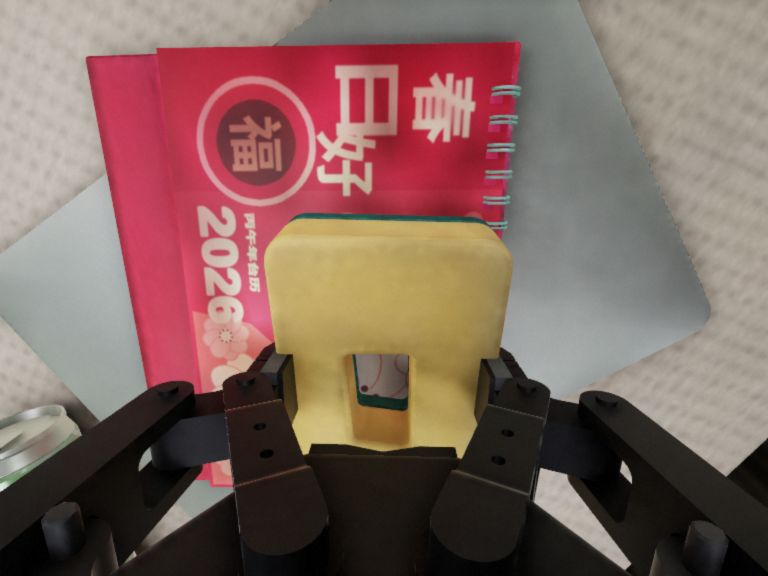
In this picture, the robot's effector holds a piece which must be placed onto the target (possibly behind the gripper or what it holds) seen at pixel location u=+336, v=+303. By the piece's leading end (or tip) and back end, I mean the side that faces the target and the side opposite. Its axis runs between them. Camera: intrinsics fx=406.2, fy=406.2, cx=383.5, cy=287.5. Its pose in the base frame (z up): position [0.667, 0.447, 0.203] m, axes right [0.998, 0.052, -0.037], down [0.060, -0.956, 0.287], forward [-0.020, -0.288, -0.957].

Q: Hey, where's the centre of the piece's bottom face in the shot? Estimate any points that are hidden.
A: (386, 353)
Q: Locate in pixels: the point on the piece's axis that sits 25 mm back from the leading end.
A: (384, 394)
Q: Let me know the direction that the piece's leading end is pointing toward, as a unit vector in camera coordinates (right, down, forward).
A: [0.02, -0.41, 0.91]
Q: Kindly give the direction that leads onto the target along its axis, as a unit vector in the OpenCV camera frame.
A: [0.04, -0.29, 0.96]
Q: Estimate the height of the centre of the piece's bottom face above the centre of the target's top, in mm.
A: 29 mm
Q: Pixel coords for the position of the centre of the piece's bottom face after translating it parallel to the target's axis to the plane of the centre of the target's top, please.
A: (388, 325)
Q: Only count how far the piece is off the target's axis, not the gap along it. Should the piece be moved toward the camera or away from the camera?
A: toward the camera
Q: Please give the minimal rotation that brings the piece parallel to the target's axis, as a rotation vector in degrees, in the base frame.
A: [-8, -1, 0]
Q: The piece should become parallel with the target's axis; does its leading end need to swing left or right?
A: right
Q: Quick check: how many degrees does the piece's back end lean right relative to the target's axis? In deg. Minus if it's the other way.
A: 2.6
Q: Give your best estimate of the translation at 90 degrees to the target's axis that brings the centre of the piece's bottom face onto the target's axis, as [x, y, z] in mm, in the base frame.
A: [-24.5, 9.3, 0.0]
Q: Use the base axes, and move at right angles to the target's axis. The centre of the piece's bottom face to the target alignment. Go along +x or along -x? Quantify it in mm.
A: -x, 24 mm
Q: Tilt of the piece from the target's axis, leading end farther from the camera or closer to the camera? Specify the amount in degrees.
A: closer, 7.4 deg
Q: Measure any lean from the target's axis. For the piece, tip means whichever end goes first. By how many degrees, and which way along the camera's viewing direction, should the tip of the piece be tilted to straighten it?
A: 7.4° away from the camera
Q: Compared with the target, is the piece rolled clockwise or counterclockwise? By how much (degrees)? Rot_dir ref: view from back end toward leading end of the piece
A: clockwise, 0.7 deg
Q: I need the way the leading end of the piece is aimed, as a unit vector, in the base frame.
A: [-0.02, 0.13, -0.99]
